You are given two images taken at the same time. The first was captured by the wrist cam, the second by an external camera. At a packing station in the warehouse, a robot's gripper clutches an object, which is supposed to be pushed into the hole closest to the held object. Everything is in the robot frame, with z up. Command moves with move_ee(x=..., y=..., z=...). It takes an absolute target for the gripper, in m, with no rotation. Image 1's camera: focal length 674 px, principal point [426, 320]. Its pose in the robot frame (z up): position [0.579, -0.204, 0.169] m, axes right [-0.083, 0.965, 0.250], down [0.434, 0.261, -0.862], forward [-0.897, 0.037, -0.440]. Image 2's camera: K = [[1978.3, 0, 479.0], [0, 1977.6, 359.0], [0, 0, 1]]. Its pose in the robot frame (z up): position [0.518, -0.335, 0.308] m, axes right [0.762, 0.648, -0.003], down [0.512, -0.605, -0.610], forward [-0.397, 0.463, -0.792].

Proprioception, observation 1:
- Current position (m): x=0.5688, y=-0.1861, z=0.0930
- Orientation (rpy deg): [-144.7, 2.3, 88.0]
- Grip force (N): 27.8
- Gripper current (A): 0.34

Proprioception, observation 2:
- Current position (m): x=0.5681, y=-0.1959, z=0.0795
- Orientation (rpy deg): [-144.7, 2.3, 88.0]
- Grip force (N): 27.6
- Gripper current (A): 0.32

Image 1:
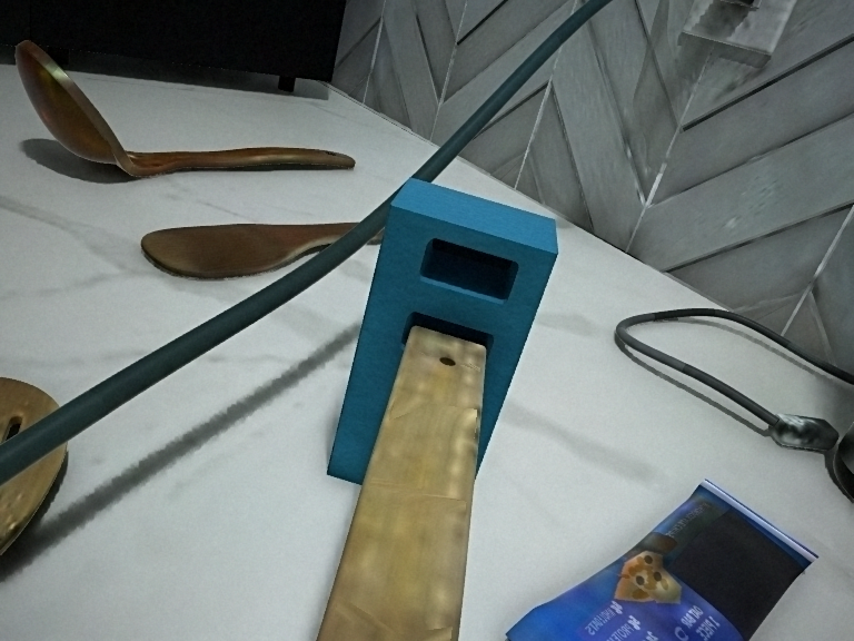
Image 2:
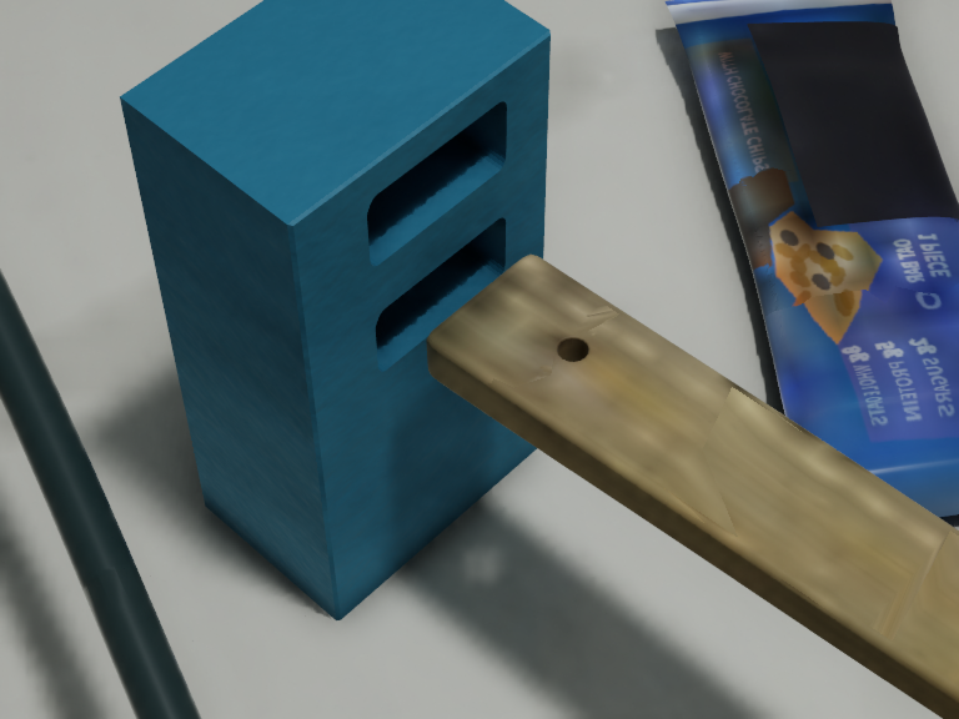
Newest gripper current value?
0.32 A
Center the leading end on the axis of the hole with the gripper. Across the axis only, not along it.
move_ee(x=0.5681, y=-0.1960, z=0.0773)
